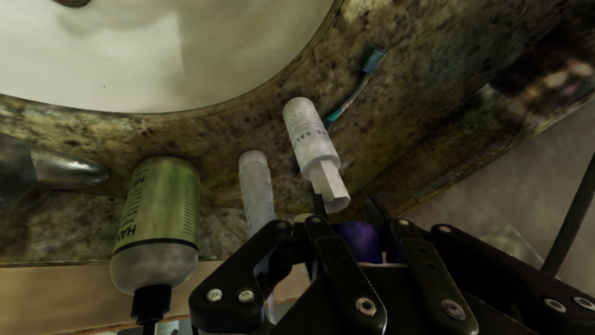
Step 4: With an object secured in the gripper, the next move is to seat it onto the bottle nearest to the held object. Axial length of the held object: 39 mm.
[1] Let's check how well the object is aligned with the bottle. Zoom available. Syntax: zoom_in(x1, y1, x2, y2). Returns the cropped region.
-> zoom_in(280, 180, 400, 300)
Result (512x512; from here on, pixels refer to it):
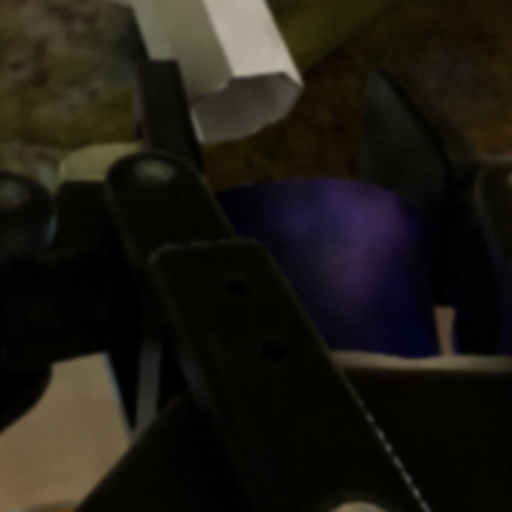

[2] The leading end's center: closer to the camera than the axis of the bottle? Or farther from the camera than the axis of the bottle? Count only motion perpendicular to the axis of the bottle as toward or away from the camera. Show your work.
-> Leading end at [295, 223], bottle at [240, 109]
Gap along the axis ≈ 26.7 mm
Pushed straight on, it lands at [234, 75]
Its miss has a component of 33.0 px closer to the camera
Scale that way ≈ 2.66 px/mm
Offset = 33.0 / 2.66 = 12.4 mm
So: Closer

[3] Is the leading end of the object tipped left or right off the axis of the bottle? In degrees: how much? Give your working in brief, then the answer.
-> Leading end at [295, 223]
10 mm back along its center line: [302, 291]
If it were straight, that would be at [321, 288]
The difference has a component of 18.9 px left
At about 7.0 px/mm, that's 18.9 / 7.0 = 2.7 mm
Its back end leans asin(2.7 / 10) = 16° that way, so its leading end points right
So: 16 degrees right
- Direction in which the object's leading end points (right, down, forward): [0.03, -0.80, 0.60]
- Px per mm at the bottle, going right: 5.7
